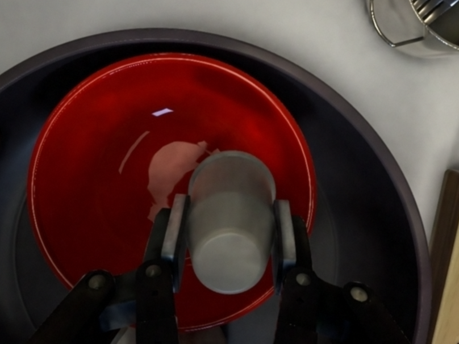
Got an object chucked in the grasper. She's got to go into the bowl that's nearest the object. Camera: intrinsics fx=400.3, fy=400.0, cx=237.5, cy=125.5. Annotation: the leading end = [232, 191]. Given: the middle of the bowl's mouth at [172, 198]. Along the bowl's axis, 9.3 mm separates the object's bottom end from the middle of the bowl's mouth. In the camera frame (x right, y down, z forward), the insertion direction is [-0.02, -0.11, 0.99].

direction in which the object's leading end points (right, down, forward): [0.00, -0.22, 0.98]
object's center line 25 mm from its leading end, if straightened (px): [232, 205]
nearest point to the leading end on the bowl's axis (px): [170, 203]
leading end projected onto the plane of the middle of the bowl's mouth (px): [232, 186]
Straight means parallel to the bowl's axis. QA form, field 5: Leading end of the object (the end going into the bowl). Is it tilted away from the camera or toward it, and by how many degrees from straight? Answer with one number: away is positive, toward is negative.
-7°
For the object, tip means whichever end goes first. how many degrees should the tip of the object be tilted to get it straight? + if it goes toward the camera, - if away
-7°
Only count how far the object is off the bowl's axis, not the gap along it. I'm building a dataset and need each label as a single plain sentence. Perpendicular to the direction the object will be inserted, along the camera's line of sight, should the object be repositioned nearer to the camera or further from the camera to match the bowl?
It should be repositioned further from the camera.
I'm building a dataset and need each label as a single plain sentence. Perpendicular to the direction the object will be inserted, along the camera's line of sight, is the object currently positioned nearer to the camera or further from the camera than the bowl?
It is positioned nearer to the camera.
